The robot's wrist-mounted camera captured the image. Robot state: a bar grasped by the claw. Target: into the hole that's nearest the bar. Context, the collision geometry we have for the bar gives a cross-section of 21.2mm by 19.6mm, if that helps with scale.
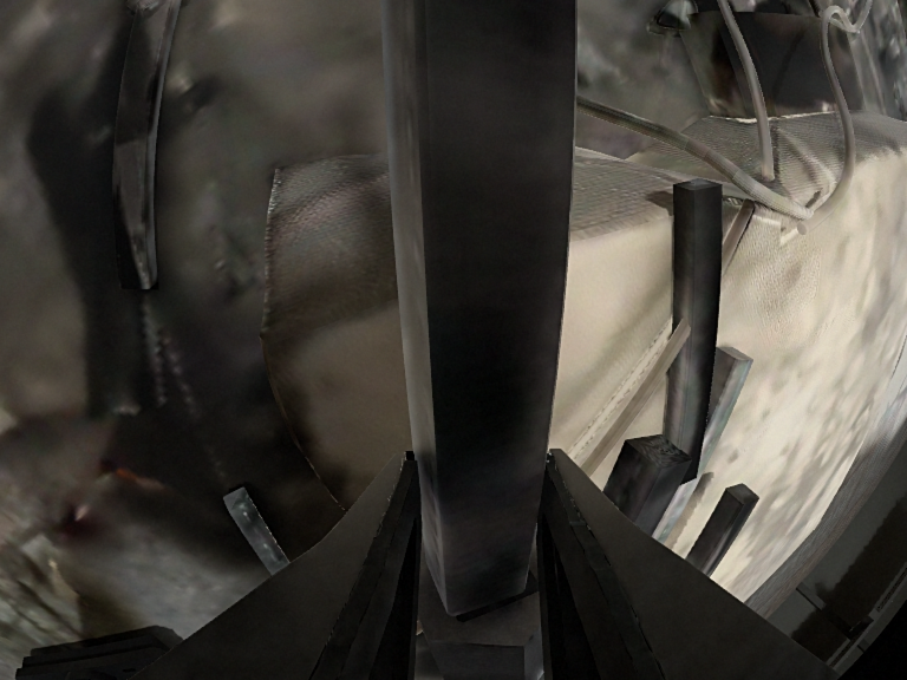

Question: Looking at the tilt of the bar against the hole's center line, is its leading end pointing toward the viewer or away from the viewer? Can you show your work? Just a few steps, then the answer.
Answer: If it were straight, the bar would be seen about 33° from end-on
It's seen about 31° from end-on
Its tail end leans 33 - 31 = 2° toward the viewer, so its leading end points away from the viewer
So: Away

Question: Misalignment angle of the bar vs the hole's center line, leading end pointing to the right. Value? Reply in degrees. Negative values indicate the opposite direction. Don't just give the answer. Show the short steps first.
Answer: Leading end at (474, 575)
50 mm back along its center line: (476, 438)
If it were straight, that would be at (449, 435)
The difference has a component of 26.0 px to the right
At about 5.23 px/mm, that's 26.0 / 5.23 = 5.0 mm
Its tail end leans asin(5.0 / 50) = 6° that way, so its leading end points to the left
So: -6

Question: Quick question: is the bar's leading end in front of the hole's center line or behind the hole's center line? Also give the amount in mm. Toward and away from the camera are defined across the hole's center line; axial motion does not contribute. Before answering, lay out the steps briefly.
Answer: Leading end at (474, 575), hole at (485, 576)
Gap along the axis ≈ 1.7 mm
Pushed straight in, it lands at (475, 578)
Its miss has a component of 0.5 px toward the viewer
Scale that way ≈ 3.04 px/mm
Offset = 0.5 / 3.04 = 0.2 mm
So: In front, 0.2 mm

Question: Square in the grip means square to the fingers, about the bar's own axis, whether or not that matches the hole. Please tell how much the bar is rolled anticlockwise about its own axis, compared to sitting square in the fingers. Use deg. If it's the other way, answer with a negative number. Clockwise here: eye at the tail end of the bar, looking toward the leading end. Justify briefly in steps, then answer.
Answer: Across its leading end, its midline runs from (436, 587) to (511, 563)
Square in the fingers, that would run from (434, 575) to (514, 574)
So it's rolled about 21° anticlockwise
So: 21

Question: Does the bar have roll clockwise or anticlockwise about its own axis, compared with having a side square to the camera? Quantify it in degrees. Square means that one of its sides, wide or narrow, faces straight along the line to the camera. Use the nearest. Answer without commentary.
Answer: Anticlockwise, 22°

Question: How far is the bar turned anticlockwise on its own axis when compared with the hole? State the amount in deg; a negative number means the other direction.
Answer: -1
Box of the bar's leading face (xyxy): [424, 536, 526, 617]
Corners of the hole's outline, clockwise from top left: (431, 562), (507, 533), (542, 589), (459, 624)
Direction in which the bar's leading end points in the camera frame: [0.02, 0.86, 0.50]
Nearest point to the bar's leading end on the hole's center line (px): (484, 573)
